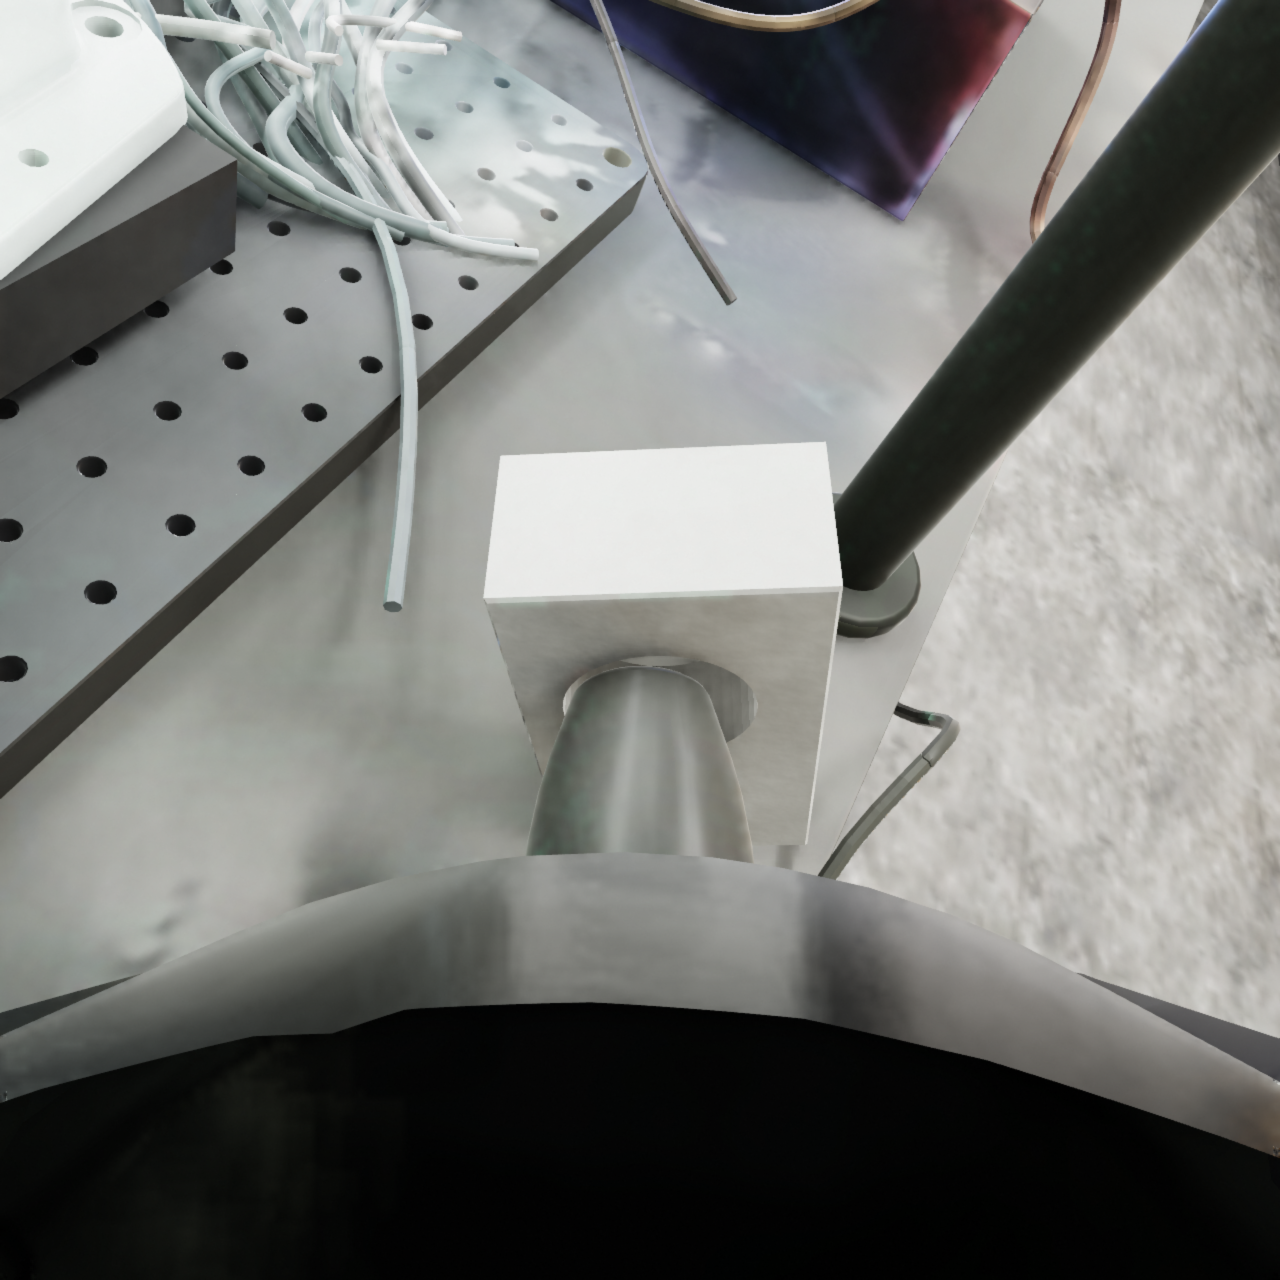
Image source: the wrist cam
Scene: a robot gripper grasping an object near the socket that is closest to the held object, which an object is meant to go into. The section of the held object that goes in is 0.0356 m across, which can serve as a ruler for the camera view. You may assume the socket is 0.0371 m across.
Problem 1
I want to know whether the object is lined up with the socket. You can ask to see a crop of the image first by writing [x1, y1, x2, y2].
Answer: [370, 530, 860, 1020]
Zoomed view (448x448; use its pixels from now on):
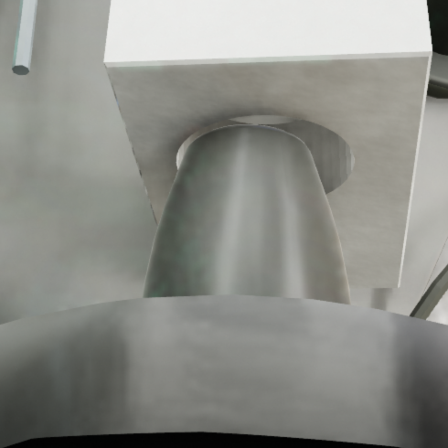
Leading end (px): (248, 151)
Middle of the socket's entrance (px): (265, 164)
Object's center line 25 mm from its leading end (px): (246, 269)
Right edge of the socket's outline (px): (354, 165)
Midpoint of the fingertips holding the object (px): (244, 411)
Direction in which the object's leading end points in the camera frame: [0.01, -0.85, 0.52]
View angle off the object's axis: 62 degrees
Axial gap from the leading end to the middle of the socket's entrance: 2 mm
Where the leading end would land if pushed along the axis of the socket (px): (248, 140)
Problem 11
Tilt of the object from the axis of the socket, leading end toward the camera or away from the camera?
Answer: Toward
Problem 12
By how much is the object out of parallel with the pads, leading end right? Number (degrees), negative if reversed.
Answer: -1
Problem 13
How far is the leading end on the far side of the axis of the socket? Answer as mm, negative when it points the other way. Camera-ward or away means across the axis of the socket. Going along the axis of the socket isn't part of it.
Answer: -9
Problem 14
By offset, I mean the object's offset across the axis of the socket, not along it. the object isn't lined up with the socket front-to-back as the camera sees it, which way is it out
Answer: forward, toward the camera
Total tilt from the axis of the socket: 3 degrees
